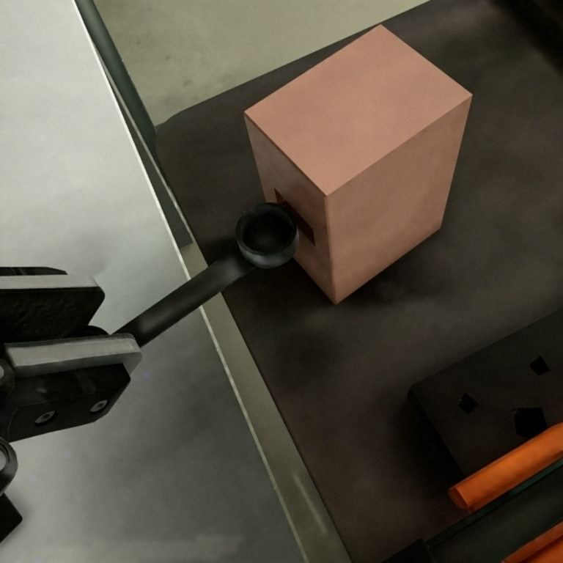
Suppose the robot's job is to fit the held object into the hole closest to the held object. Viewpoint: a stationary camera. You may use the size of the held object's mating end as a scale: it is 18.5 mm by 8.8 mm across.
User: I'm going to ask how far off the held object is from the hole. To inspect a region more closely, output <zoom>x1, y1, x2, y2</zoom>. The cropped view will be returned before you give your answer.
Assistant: <zoom>90, 120, 370, 400</zoom>
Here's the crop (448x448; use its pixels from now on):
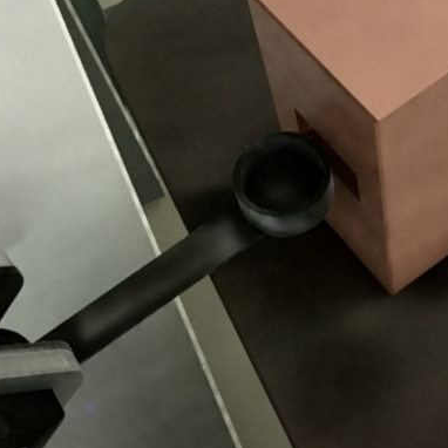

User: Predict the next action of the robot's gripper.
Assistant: Roll the held object 3° counterclockwise, as seen from its tail end. Move the held object 1.8 mm away from the camera. Then slide it straight in.

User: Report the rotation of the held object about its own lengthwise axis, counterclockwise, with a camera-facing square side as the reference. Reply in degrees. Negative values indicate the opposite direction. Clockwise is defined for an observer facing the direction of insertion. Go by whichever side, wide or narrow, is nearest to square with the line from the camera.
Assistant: 27

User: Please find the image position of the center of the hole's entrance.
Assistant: (327, 154)

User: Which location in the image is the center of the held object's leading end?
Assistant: (323, 156)

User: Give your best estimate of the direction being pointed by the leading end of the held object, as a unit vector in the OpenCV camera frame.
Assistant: [0.79, -0.58, 0.17]

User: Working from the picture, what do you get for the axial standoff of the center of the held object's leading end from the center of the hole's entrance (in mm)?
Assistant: 1.3 mm

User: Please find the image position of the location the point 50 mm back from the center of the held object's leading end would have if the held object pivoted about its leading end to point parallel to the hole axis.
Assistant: (107, 305)

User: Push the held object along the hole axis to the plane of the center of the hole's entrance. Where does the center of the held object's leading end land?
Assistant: (328, 152)

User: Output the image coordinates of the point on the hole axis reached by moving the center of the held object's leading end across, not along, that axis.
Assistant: (321, 158)

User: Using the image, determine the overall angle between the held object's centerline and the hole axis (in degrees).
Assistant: 1°
